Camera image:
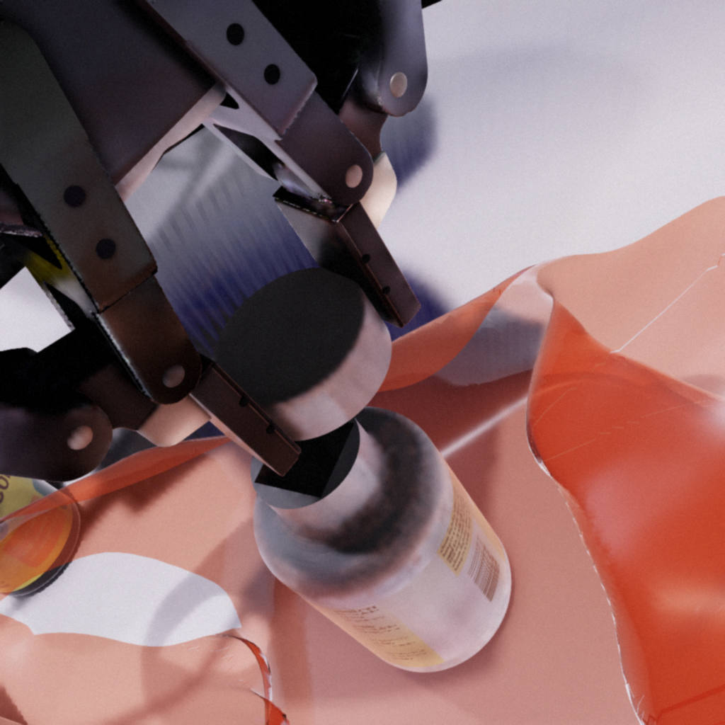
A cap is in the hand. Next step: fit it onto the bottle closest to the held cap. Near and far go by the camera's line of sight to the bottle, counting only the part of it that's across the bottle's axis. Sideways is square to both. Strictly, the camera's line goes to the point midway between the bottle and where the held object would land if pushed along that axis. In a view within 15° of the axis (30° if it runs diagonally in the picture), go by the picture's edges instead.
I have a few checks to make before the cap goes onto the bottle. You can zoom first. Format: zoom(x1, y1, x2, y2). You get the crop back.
zoom(200, 310, 570, 680)
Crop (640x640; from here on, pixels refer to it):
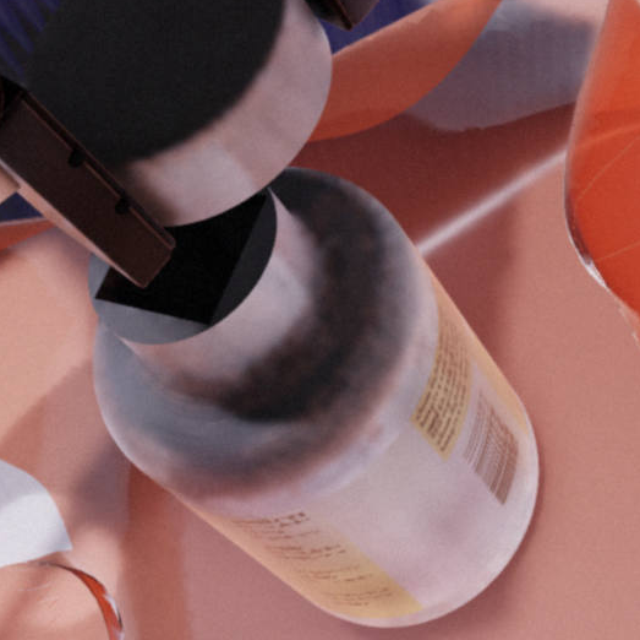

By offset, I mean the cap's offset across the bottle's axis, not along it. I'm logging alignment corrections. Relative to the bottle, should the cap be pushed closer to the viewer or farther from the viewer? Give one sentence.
It should be pushed closer to the viewer.

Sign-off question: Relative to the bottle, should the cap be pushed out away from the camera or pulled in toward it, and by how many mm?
In toward the camera, 1.3 mm

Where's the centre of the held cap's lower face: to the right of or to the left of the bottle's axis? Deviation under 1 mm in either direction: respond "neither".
Right

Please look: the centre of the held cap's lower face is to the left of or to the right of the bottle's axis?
Right

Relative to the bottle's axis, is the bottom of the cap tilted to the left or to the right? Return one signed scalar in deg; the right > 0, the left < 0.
1

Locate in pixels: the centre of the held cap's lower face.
[200, 102]

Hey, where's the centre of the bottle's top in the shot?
[180, 246]

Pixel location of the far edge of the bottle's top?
[133, 188]

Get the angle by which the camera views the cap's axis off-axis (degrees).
47 deg

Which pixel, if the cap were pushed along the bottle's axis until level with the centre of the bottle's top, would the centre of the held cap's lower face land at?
[256, 172]

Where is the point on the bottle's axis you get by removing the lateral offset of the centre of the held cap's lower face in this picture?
[118, 180]

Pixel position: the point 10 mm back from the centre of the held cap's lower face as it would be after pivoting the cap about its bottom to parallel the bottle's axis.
[166, 58]
